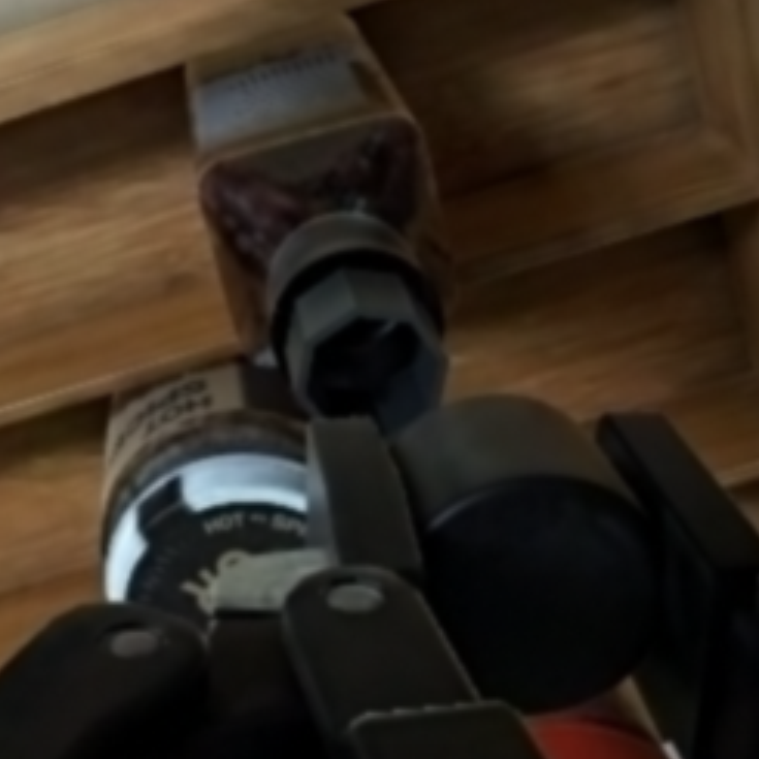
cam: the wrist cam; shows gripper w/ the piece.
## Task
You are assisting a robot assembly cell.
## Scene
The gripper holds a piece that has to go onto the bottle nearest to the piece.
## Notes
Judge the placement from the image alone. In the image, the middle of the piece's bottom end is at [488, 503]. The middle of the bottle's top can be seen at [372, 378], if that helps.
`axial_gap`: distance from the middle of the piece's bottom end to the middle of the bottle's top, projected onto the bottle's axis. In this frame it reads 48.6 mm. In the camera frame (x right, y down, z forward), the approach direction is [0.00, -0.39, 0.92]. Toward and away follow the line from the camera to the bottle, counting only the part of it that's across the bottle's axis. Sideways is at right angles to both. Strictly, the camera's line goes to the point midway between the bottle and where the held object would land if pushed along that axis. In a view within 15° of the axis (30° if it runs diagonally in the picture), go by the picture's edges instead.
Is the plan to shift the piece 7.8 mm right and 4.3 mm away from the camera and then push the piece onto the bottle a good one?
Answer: No. That move goes the wrong way. Shift the piece 7.8 mm left and 4.3 mm away from the camera. Then guide it straight on.
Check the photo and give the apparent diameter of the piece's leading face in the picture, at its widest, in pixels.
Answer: 243 px
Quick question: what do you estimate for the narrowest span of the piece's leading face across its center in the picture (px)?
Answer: 209 px
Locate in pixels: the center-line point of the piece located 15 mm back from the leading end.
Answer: [520, 574]
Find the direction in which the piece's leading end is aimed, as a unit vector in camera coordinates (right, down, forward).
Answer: [-0.01, -0.38, 0.93]
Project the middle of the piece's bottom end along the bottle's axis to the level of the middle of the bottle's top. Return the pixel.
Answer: [416, 331]
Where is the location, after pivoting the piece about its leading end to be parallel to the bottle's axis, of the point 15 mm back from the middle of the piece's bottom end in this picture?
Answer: [519, 575]
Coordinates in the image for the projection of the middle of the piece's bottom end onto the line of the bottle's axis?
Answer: [432, 558]
